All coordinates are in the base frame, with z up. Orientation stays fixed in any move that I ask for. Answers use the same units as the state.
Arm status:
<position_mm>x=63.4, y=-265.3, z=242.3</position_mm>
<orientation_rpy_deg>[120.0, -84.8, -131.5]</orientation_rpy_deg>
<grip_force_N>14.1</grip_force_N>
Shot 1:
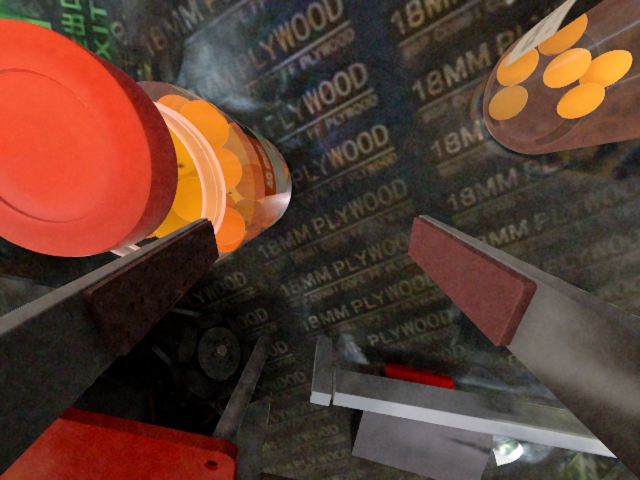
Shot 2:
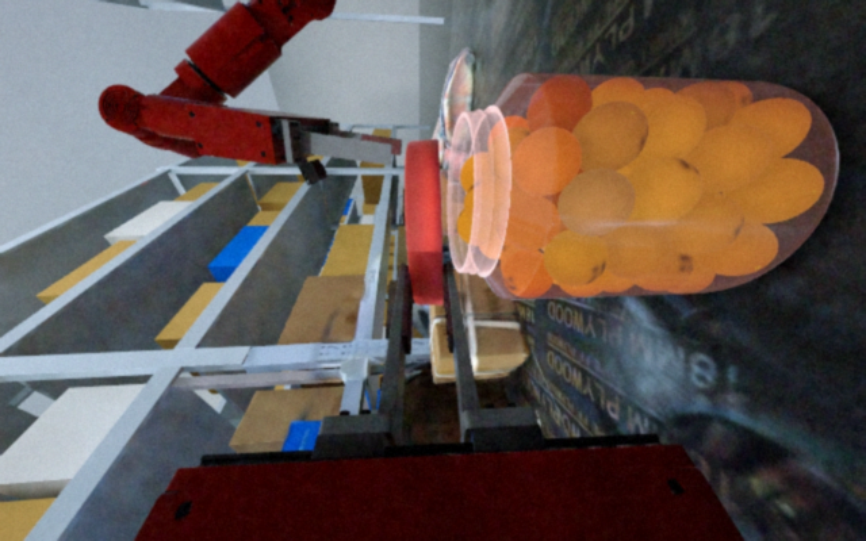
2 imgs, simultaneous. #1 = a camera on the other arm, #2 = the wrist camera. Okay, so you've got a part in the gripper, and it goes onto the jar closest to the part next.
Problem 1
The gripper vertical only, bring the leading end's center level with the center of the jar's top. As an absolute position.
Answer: x=63.4, y=-265.3, z=227.3
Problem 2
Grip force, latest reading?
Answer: 14.1 N
